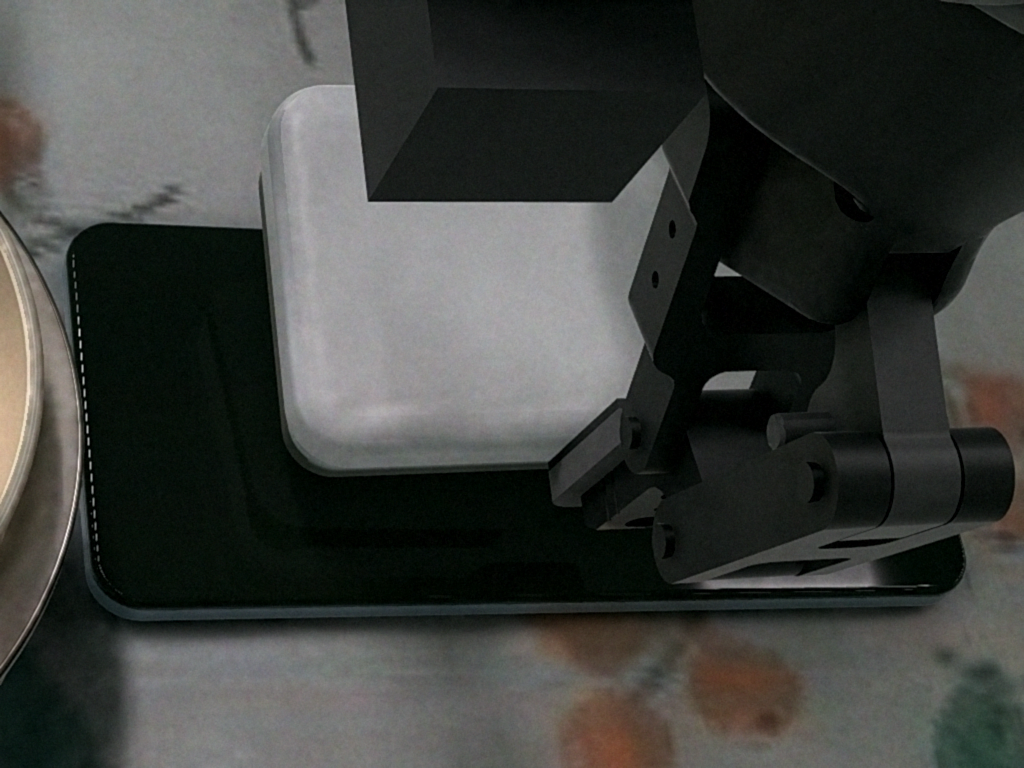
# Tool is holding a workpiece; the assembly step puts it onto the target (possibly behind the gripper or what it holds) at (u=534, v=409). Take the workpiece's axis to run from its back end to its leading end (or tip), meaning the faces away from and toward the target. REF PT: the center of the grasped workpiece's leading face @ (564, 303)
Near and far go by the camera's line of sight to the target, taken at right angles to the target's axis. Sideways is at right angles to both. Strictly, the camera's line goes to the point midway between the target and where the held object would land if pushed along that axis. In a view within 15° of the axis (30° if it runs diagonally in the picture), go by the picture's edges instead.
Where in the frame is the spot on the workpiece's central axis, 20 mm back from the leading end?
(602, 261)
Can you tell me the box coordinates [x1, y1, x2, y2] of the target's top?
[61, 215, 981, 607]
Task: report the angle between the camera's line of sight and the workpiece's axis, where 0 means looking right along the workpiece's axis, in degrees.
28°
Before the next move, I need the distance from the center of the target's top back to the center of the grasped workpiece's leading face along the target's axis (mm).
18.1 mm
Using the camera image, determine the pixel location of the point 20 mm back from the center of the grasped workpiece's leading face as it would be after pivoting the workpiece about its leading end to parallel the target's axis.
(604, 239)
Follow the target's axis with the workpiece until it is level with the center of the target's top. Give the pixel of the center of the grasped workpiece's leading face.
(531, 357)
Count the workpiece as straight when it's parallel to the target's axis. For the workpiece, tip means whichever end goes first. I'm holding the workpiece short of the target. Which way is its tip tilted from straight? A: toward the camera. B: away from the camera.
B
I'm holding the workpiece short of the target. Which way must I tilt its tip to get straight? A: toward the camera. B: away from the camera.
A
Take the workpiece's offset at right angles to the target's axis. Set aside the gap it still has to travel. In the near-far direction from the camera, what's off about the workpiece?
It's too far from the camera.
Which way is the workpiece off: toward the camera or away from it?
Away from the camera, 9.4 mm.
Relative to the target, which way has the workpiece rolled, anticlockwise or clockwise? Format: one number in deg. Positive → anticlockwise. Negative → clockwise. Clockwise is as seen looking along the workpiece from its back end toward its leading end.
1
